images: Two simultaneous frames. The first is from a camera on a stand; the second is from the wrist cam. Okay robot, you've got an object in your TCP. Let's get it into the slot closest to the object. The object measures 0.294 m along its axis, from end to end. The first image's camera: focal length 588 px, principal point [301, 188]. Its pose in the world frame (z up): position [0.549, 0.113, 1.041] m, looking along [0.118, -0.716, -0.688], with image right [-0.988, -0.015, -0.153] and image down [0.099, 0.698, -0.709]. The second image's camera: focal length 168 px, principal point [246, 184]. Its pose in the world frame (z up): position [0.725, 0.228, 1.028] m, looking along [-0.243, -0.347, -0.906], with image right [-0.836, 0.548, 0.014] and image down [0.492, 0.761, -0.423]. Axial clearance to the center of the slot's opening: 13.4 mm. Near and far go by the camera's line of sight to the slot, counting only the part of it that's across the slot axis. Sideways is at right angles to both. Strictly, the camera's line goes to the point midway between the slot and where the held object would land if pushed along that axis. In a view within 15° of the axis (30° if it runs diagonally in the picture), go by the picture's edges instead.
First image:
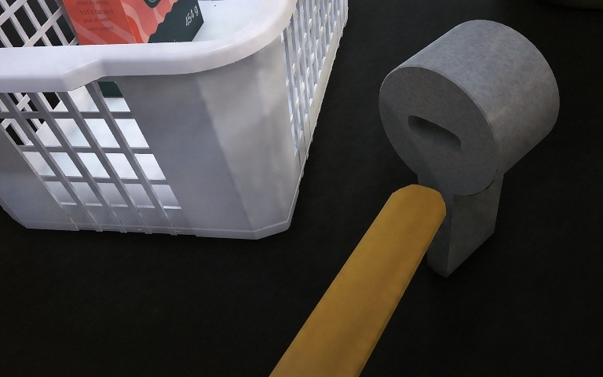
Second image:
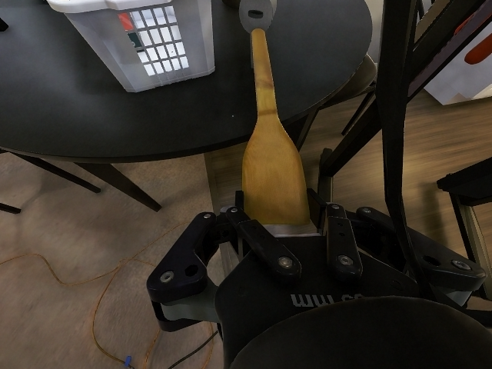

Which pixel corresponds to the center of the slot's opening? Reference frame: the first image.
[433, 133]
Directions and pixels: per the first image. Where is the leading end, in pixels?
[425, 192]
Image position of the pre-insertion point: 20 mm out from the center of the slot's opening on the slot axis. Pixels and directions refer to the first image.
[394, 164]
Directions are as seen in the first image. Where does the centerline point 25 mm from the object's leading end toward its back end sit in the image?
[393, 245]
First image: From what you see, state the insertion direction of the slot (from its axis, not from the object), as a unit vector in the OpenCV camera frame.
[0.74, -0.55, 0.40]
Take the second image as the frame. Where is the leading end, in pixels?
[257, 30]
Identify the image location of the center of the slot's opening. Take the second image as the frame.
[255, 14]
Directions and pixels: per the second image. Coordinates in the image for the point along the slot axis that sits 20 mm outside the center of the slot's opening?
[252, 20]
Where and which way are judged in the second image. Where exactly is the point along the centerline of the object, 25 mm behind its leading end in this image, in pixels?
[258, 40]
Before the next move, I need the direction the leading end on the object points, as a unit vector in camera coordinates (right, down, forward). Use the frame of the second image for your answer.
[-0.03, -0.93, 0.37]
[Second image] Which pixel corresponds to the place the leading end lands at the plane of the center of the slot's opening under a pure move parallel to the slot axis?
[259, 26]
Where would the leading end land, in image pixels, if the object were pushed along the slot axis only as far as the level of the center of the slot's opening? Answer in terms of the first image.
[450, 171]
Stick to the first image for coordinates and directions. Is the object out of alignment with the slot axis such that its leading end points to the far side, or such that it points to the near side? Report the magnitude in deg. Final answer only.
Far side, 7 degrees
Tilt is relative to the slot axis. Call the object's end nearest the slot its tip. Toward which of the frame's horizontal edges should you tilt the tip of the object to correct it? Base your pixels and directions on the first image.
Toward the bottom edge
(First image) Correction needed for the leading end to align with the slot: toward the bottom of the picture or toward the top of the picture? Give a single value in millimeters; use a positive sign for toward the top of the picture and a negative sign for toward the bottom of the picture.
13.8
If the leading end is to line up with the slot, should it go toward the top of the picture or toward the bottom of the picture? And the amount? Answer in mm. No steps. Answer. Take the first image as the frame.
Up, 13.8 mm
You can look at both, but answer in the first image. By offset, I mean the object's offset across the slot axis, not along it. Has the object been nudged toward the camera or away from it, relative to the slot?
Away from it
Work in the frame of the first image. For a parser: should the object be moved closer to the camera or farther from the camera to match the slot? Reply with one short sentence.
It should be moved closer to the camera.
